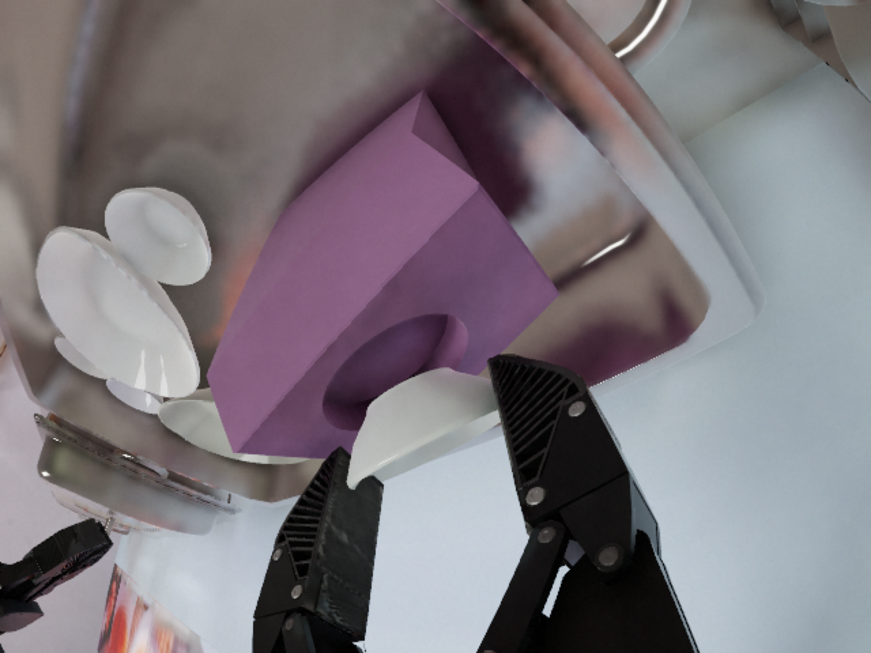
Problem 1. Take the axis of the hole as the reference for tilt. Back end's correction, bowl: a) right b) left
a

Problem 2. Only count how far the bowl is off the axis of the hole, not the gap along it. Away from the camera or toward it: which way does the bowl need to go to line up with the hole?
toward

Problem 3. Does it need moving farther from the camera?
No.

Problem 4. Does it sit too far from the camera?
Yes.

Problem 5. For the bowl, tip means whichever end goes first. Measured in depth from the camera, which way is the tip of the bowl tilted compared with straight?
Toward the camera

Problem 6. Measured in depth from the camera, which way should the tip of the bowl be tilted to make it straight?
Away from the camera

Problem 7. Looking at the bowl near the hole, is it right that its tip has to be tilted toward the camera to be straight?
No
